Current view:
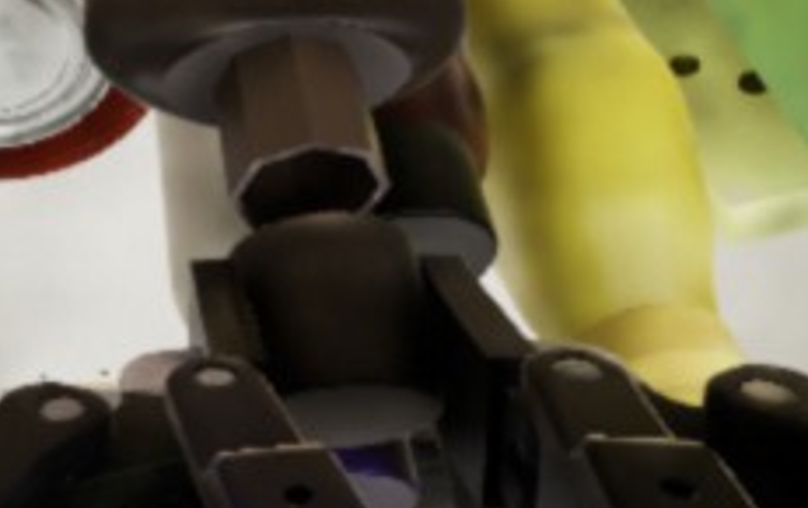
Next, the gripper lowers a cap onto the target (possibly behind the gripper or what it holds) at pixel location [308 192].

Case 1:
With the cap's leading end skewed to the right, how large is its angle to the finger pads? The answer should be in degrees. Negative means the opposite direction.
0

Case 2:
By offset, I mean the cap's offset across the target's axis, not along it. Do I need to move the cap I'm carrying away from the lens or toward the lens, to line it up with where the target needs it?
I need to move it toward the lens.

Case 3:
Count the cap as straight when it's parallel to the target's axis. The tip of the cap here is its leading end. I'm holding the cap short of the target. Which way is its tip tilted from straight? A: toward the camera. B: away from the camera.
A

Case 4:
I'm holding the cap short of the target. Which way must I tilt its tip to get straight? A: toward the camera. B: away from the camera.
B

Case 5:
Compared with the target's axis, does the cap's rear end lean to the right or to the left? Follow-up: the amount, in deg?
left, 3°

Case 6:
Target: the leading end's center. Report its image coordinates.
[318, 257]

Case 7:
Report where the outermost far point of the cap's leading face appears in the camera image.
[327, 297]

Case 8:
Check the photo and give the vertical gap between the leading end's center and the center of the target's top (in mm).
6.1 mm

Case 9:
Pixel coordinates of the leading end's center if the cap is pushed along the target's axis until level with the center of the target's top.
[311, 226]

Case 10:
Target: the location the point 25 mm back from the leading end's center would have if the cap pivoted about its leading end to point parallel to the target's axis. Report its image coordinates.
[348, 403]

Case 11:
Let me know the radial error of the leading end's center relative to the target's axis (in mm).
9.6 mm
